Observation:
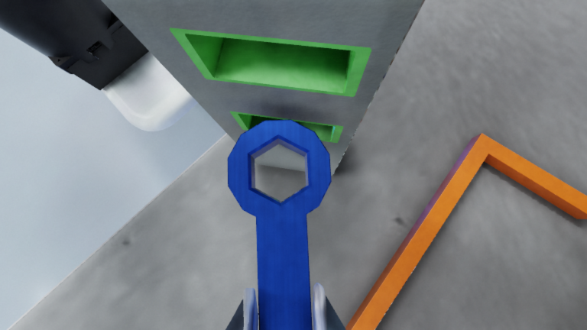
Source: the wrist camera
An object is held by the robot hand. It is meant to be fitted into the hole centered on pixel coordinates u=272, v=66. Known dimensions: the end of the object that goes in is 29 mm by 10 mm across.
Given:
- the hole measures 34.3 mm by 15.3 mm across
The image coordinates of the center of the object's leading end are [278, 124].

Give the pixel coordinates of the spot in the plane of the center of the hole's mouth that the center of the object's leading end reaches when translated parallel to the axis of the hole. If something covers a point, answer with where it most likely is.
[281, 109]
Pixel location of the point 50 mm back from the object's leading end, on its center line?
[284, 294]
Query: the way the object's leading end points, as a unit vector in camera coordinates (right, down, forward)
[-0.05, -0.99, 0.10]
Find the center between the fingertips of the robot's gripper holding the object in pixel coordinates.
[285, 306]
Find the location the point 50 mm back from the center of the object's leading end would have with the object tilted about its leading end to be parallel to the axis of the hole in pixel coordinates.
[243, 300]
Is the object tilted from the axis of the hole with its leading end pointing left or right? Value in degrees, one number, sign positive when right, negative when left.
-13.2
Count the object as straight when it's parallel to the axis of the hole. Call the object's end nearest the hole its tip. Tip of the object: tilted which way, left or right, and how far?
13.2° to the left
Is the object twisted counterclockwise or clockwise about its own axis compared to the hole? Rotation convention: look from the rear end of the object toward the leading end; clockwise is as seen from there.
clockwise
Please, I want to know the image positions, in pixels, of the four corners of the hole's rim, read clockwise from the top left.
[183, 33], [356, 51], [344, 93], [213, 77]
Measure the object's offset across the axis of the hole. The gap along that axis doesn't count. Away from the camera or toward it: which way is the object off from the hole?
away
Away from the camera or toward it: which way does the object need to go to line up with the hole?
toward
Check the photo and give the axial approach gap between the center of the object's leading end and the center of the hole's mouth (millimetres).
5 mm
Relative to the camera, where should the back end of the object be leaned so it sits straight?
Toward the camera
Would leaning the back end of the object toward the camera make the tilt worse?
No
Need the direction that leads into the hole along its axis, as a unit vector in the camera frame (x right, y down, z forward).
[0.17, -0.96, 0.21]
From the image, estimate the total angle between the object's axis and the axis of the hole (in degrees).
13.9°
